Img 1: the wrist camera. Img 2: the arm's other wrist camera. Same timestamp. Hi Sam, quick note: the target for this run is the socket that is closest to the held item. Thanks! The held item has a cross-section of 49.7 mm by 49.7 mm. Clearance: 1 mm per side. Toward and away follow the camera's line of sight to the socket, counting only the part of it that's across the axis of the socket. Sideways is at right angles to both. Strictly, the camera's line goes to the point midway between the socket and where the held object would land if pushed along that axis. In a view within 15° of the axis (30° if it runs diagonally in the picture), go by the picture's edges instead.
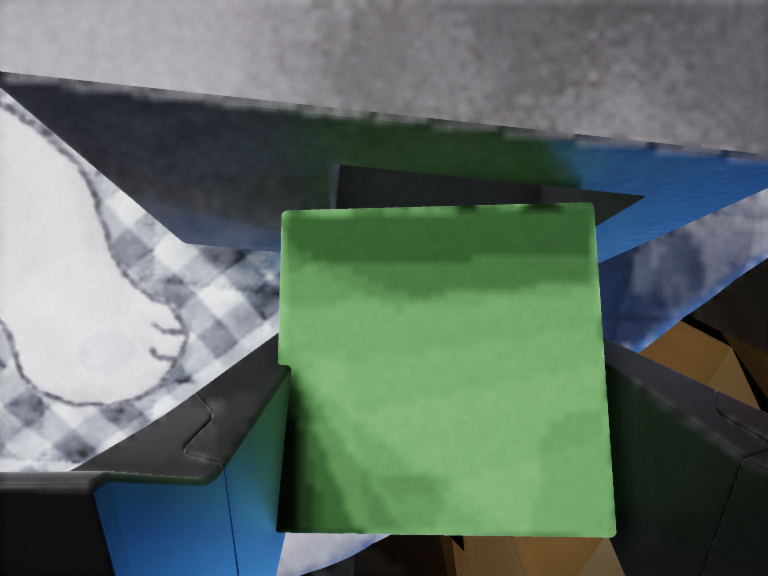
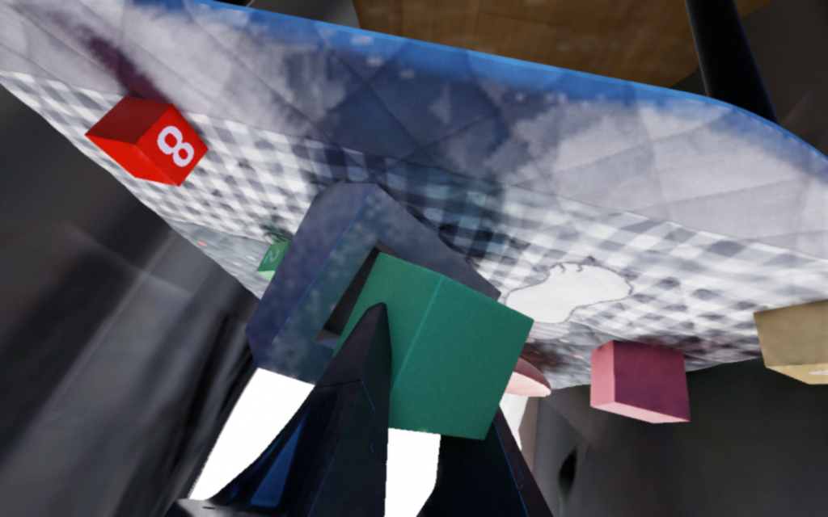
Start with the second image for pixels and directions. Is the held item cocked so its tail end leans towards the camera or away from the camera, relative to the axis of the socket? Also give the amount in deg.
Towards, 5°

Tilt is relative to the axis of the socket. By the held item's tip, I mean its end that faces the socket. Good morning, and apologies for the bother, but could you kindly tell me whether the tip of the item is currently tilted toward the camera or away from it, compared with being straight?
Away

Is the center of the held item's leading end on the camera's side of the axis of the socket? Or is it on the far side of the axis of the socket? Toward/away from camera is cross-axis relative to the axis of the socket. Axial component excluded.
Far side

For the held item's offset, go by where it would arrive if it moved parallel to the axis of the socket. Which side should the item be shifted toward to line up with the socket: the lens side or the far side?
the lens side

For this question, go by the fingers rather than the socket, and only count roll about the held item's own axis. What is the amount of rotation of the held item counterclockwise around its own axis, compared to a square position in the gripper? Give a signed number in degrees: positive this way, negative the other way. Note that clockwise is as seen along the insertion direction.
6

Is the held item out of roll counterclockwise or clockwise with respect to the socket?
Counterclockwise

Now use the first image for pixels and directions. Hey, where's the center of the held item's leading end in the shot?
[432, 242]

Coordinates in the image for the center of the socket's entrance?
[456, 223]

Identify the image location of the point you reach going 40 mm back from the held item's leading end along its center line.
[436, 447]

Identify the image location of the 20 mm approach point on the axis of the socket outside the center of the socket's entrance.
[451, 321]

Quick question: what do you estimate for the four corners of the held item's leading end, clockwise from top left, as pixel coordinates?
[280, 209], [595, 200], [534, 265], [331, 269]

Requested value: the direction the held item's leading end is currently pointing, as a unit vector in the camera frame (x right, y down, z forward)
[-0.01, -0.99, 0.16]

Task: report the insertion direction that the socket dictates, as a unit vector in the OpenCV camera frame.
[0.08, -0.98, 0.16]

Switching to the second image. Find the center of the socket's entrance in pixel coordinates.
[388, 312]

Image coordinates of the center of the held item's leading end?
[400, 318]

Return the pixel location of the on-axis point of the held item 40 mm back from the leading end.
[449, 354]

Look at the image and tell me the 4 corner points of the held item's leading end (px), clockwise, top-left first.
[379, 251], [457, 288], [418, 377], [331, 355]

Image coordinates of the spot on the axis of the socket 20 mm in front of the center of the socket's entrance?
[411, 328]

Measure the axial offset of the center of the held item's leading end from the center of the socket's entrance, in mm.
4.4 mm

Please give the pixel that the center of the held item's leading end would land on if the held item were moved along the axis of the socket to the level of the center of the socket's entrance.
[395, 315]

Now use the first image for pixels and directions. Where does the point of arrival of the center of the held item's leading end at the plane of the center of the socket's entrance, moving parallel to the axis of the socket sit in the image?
[434, 221]
